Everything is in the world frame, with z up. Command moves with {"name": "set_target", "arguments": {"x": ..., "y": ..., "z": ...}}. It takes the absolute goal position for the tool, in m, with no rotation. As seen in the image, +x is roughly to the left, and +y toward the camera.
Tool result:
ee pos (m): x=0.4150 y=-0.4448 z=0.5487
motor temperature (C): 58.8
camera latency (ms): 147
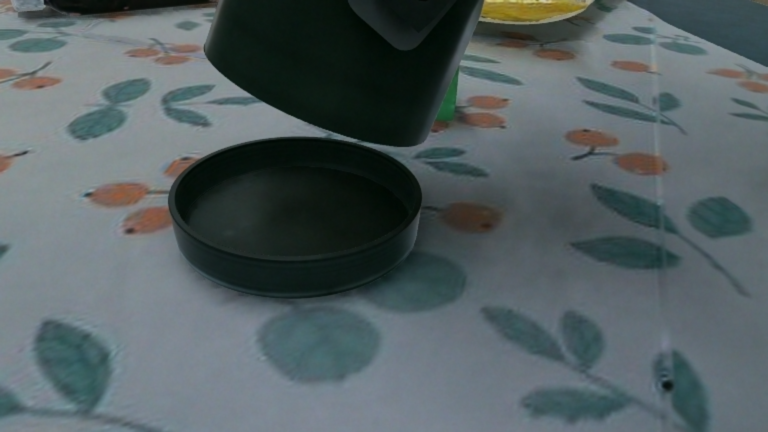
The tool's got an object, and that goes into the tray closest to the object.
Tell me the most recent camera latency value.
147 ms
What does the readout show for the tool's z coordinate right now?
0.5487
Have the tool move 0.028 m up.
{"name": "set_target", "arguments": {"x": 0.4150, "y": -0.4448, "z": 0.5767}}
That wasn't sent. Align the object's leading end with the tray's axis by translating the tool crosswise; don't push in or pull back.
{"name": "set_target", "arguments": {"x": 0.4230, "y": -0.4335, "z": 0.5487}}
